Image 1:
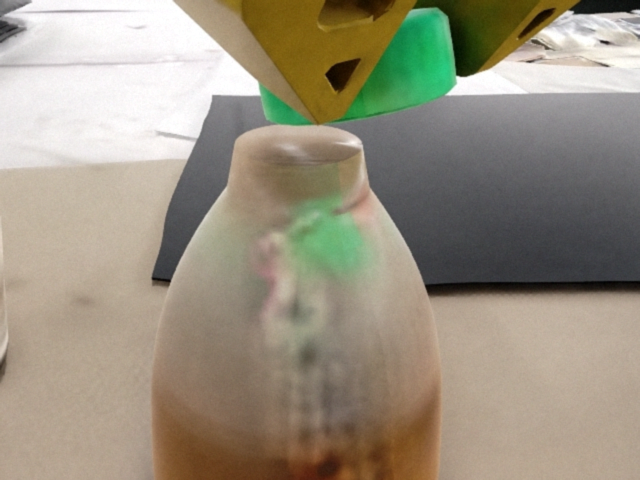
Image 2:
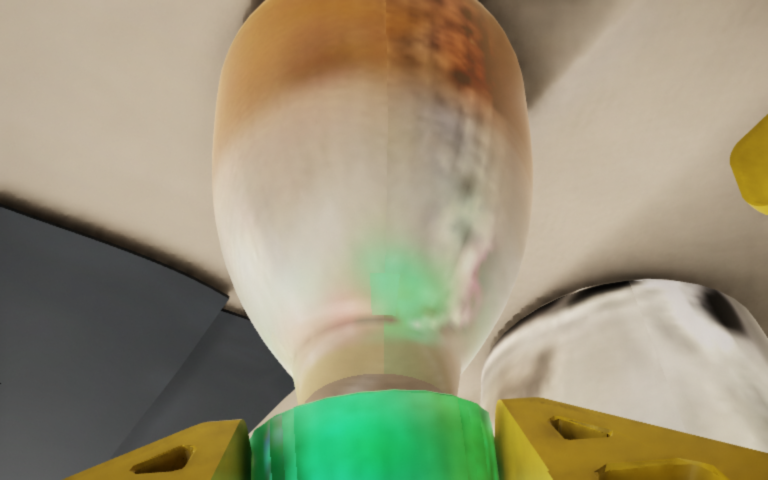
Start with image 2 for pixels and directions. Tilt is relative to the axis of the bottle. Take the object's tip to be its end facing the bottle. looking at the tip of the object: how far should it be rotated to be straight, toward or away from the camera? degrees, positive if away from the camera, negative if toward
+13°

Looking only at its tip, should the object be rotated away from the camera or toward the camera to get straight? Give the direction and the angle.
Away from the camera, 13°

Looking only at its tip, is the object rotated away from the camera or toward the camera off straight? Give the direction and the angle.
Toward the camera, 13°

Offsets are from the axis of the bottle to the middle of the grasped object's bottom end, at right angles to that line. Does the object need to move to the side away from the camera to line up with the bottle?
Yes

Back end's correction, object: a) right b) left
b

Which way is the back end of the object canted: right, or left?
It's canted right.

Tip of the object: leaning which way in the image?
Left

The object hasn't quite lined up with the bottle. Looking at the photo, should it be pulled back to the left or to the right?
It should be pulled back to the right.
